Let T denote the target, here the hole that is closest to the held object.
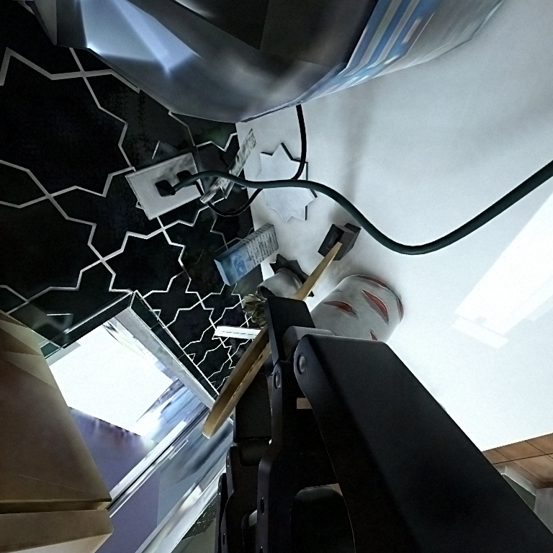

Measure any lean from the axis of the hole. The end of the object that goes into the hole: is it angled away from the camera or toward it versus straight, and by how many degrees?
Away from the camera, 24°
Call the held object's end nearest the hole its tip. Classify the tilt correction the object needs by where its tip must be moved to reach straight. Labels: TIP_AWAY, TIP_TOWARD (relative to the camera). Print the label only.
TIP_TOWARD
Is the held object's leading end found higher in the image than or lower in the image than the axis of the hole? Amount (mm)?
11.2 mm lower
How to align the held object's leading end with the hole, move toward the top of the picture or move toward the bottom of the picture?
up
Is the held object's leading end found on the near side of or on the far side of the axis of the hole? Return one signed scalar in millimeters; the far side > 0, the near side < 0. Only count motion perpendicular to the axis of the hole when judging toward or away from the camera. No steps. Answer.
-11.9
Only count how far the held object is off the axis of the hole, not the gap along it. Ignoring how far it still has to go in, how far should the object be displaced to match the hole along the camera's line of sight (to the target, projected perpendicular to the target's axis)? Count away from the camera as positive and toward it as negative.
+11.9 mm
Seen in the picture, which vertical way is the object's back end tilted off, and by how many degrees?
Down, 14°
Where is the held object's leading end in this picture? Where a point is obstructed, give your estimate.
[336, 249]
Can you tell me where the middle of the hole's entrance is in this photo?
[332, 241]
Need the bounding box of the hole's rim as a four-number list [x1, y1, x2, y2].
[326, 232, 338, 249]
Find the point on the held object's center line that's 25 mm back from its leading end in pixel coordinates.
[333, 253]
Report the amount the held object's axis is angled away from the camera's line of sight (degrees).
17
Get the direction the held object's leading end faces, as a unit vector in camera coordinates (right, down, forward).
[0.40, -0.34, 0.85]
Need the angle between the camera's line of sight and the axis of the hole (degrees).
33
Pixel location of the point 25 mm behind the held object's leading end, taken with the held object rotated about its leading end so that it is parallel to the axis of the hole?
[327, 248]
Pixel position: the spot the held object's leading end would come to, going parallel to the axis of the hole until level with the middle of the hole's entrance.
[338, 249]
